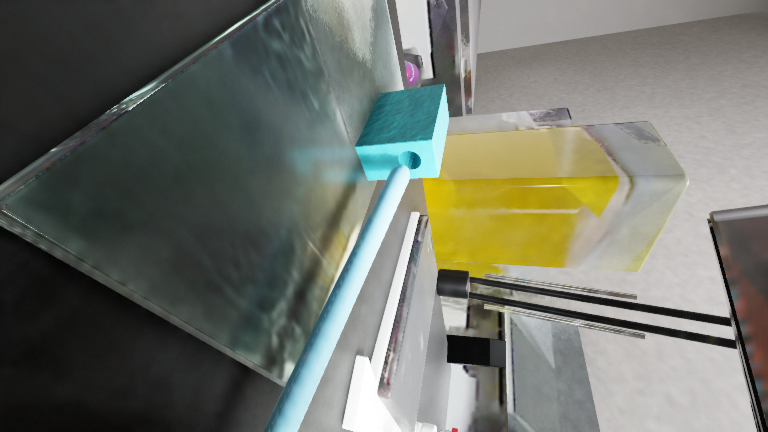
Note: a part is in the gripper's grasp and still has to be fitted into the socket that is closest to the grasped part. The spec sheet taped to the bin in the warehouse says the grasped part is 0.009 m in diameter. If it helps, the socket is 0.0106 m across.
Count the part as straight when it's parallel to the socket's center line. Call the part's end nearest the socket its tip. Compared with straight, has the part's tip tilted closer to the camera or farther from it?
Closer to the camera.

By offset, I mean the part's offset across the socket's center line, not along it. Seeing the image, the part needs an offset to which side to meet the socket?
The right

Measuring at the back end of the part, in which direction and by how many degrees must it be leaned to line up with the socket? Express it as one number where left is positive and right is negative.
-6°

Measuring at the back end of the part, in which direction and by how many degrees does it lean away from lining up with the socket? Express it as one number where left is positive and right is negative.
+6°

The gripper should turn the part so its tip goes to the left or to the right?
So the tip goes to the left.

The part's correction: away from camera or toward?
Toward the camera.

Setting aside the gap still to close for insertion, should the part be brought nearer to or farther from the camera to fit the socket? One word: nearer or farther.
nearer
